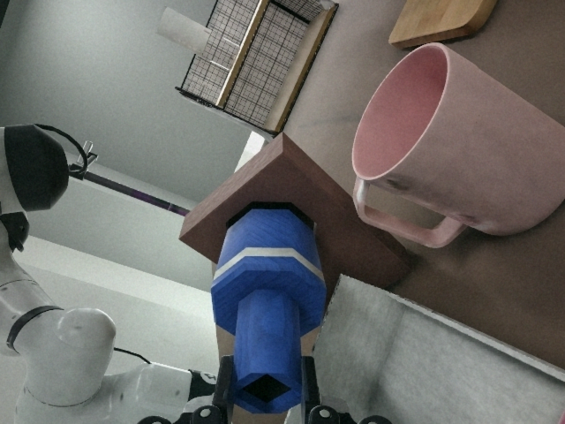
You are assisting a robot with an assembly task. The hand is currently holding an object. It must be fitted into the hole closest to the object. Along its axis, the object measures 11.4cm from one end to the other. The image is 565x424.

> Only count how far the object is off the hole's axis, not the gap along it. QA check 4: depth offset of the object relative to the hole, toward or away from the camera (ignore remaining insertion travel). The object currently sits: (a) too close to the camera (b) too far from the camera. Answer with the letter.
b
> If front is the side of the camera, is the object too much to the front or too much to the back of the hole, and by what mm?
Too much to the back, 3 mm.
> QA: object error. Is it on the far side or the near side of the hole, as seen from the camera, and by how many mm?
Far side, 3 mm
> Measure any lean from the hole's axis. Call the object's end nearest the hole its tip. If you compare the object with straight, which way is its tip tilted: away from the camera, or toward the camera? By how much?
Away from the camera, 5 degrees
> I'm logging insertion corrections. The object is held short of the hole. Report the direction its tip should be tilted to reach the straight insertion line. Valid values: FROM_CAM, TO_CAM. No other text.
TO_CAM
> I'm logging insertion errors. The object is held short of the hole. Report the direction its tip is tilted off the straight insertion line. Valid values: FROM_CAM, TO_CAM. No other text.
FROM_CAM
